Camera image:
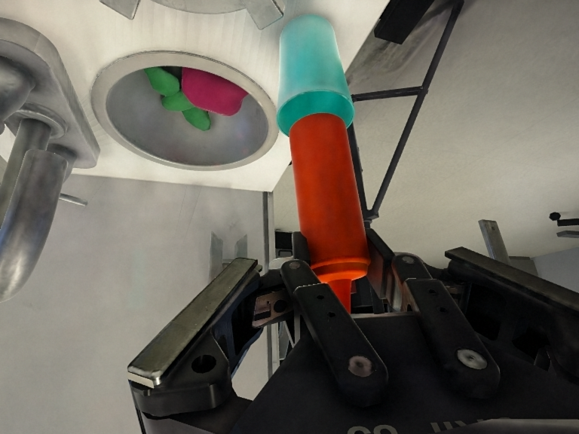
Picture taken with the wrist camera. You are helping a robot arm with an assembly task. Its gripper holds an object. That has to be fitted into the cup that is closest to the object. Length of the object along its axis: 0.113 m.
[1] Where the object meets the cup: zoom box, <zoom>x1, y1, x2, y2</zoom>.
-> <zoom>170, 30, 490, 350</zoom>
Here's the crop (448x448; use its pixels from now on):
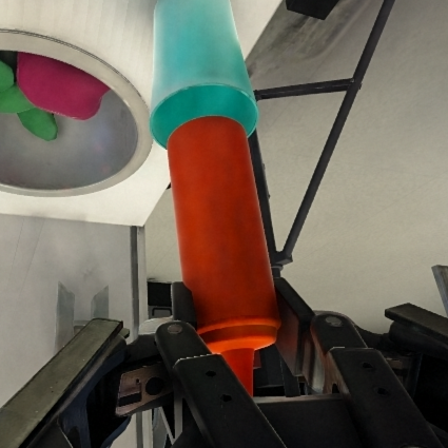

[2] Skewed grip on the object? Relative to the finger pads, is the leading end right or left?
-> Left

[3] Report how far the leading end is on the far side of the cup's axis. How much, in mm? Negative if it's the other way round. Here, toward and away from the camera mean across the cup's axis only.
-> 4.3

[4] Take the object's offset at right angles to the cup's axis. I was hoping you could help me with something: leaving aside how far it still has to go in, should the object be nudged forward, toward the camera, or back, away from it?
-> forward

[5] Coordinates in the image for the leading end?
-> (206, 141)

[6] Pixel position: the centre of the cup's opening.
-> (203, 124)

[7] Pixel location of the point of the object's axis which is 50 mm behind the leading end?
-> (220, 243)

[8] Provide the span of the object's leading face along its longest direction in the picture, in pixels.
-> 81 px

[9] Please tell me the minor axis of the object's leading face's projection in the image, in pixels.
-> 49 px

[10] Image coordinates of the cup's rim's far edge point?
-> (206, 155)

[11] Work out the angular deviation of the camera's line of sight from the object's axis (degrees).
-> 53°

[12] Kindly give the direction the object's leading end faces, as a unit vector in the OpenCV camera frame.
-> [-0.09, -0.93, 0.37]

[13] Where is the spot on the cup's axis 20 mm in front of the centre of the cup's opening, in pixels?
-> (207, 162)

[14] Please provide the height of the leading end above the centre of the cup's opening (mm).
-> 5.8 mm

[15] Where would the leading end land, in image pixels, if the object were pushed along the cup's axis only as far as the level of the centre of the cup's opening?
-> (205, 130)

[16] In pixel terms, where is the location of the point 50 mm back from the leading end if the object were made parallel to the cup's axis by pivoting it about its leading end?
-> (216, 243)
